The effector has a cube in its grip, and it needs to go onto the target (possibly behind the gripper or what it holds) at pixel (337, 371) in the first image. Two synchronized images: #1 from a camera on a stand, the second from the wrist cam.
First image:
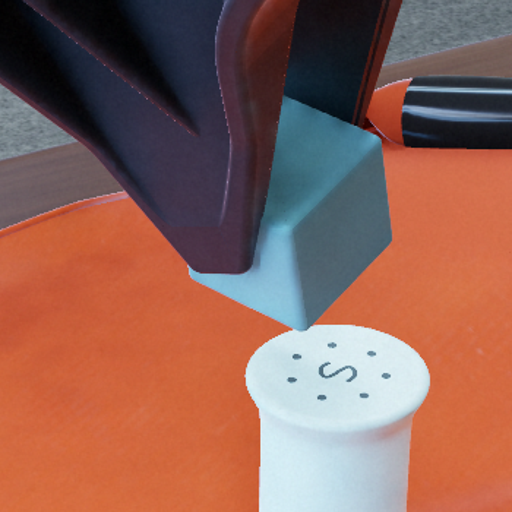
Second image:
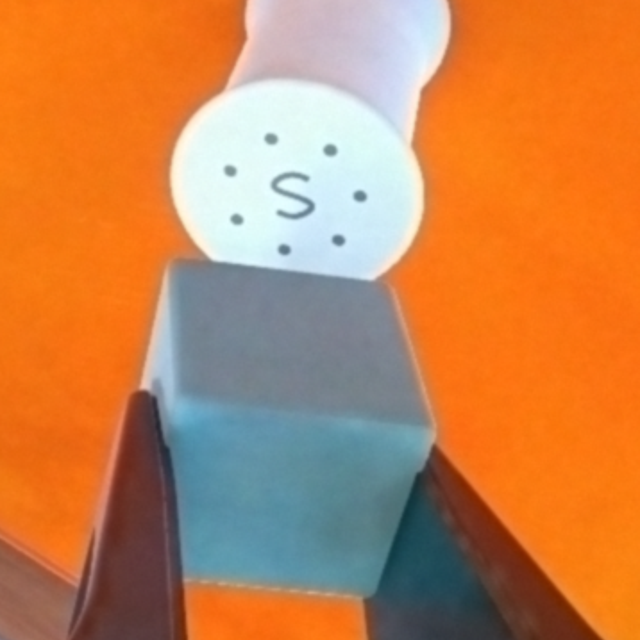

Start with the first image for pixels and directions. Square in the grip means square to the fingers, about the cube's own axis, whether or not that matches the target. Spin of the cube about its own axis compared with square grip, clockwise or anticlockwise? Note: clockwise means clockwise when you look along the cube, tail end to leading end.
Clockwise
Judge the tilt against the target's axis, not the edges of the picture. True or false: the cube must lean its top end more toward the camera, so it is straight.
False
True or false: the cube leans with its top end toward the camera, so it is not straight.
True
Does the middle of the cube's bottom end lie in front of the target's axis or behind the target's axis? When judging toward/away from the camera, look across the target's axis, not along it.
Behind
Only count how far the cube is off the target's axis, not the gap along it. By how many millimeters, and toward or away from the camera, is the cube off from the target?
4.3 mm away from the camera.
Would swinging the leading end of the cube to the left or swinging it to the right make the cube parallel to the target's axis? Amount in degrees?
7.1 degrees left
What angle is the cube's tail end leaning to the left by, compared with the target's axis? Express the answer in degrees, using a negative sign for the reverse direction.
7.1
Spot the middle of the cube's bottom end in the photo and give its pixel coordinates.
[292, 261]
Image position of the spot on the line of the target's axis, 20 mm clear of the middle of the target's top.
[341, 264]
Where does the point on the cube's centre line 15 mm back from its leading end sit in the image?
[281, 192]
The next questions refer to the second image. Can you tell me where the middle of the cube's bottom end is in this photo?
[259, 350]
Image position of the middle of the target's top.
[292, 196]
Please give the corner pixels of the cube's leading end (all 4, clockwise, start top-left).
[168, 249], [395, 278], [341, 442], [131, 418]
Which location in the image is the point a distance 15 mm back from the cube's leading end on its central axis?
[273, 449]
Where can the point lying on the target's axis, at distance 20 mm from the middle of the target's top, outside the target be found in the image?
[261, 298]
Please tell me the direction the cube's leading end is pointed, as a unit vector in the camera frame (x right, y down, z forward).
[-0.02, -0.53, 0.85]
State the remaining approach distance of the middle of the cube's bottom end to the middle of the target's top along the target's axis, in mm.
17.7 mm
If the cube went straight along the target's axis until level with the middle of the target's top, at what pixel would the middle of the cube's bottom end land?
[285, 258]
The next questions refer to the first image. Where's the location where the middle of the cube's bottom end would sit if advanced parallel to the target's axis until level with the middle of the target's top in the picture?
[289, 355]
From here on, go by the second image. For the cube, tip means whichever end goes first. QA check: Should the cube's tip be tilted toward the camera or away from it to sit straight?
The tip should be tilted 2.8° toward the camera.
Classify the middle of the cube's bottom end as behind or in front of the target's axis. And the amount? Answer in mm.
8.7 mm behind
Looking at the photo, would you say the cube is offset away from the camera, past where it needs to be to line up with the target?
Yes
